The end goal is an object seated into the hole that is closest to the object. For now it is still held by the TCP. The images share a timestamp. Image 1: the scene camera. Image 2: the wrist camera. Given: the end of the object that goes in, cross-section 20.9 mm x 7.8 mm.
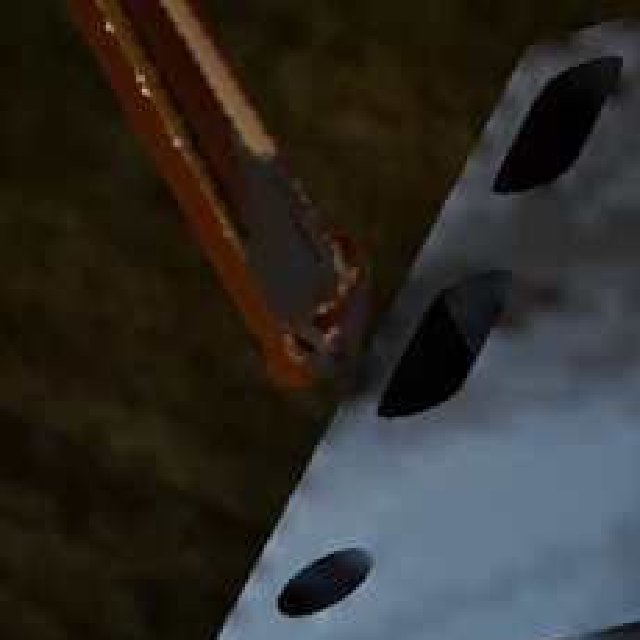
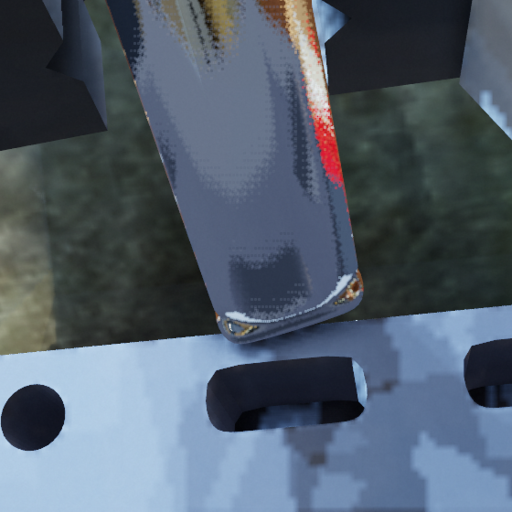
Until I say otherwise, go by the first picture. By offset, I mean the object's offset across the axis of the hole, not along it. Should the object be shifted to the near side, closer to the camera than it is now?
Yes

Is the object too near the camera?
No

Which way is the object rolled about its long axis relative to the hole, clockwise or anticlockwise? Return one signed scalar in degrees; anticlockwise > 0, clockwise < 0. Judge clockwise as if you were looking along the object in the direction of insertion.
12

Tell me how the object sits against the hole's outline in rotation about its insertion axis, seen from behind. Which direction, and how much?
Counterclockwise, 12 degrees

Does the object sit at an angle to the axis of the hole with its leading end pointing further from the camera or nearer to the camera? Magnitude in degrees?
1° nearer
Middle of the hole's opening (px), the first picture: (446, 343)
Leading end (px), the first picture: (335, 343)
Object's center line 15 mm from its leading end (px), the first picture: (258, 210)
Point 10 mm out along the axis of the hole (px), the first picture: (395, 254)
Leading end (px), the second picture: (291, 306)
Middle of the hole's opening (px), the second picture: (285, 393)
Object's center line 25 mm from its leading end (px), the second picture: (276, 245)
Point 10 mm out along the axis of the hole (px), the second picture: (278, 376)
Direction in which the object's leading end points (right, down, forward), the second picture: [0.09, 0.43, 0.90]
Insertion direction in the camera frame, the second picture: [0.10, 0.42, 0.90]
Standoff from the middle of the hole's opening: 2 mm
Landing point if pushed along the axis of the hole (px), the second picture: (292, 310)
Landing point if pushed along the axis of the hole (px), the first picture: (344, 359)
